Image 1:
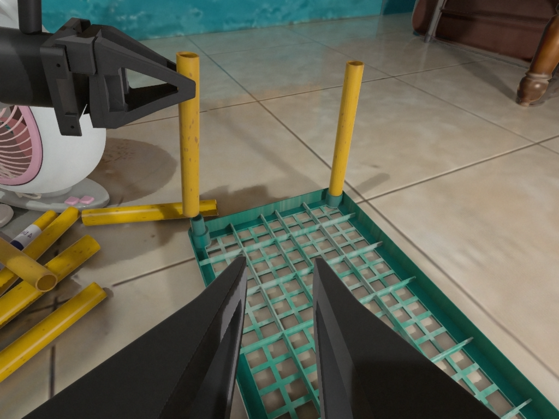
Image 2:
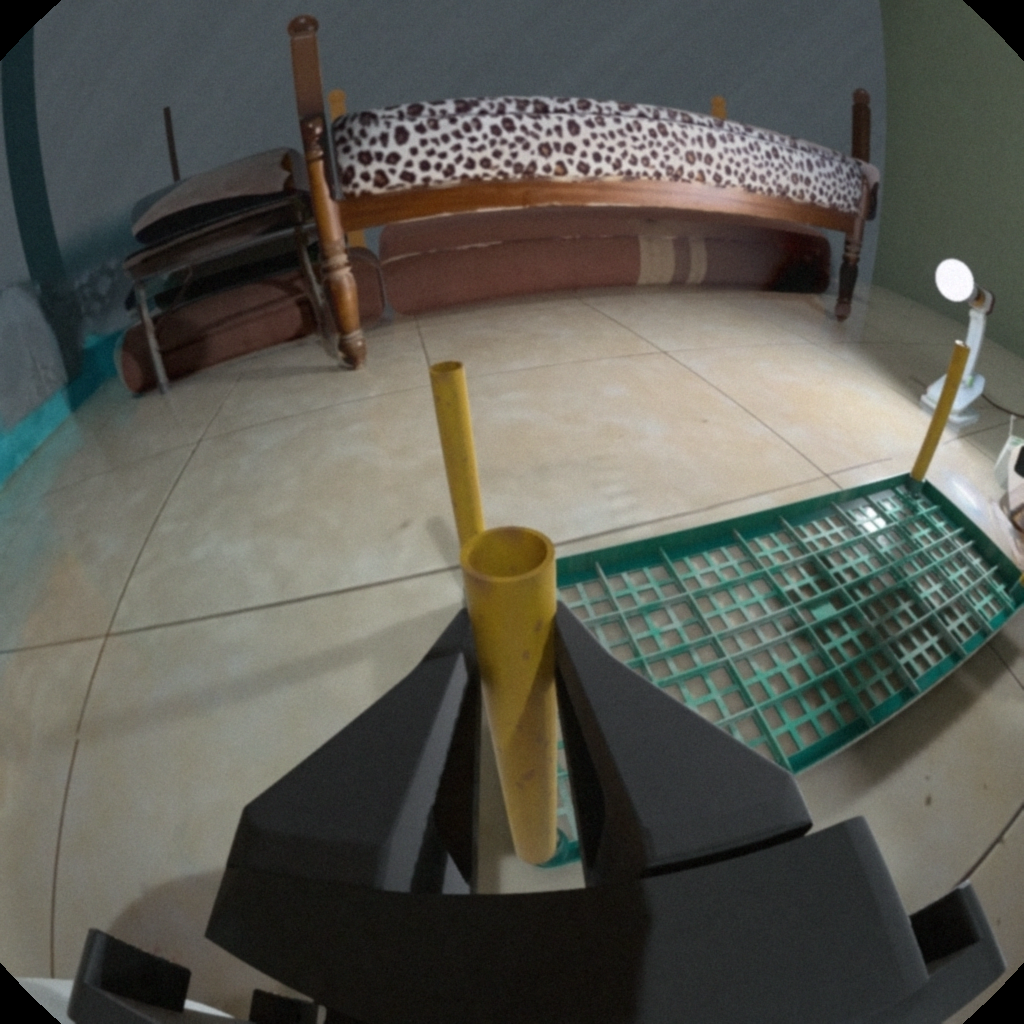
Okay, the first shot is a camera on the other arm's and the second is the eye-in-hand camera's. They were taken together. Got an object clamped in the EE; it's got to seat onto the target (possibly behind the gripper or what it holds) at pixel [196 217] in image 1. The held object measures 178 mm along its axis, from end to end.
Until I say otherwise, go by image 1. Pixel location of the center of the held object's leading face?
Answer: [190, 212]
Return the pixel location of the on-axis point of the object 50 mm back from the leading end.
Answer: [190, 177]
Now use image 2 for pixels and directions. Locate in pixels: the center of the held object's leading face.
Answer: [535, 846]
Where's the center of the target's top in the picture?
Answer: [547, 837]
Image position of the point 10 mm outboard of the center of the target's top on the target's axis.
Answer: [546, 833]
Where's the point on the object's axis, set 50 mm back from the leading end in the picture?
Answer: [531, 809]
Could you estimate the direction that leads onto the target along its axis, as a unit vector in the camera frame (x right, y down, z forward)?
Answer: [0.07, 0.77, 0.63]
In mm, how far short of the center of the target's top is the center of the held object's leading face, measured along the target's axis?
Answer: 4.8 mm
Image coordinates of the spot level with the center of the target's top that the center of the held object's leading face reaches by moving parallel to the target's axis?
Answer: [535, 848]
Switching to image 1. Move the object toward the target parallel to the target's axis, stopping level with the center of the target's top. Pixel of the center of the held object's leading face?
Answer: [191, 215]
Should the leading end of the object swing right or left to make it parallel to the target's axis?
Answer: Right
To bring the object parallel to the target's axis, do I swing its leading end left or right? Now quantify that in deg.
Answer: Right, 8°
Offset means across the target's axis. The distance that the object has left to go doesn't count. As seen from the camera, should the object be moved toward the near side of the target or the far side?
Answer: near
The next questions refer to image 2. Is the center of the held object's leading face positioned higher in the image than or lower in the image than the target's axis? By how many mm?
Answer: Lower, 5.5 mm
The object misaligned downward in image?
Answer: Yes
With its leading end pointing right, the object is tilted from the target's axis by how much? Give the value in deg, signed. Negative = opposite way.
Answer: 0
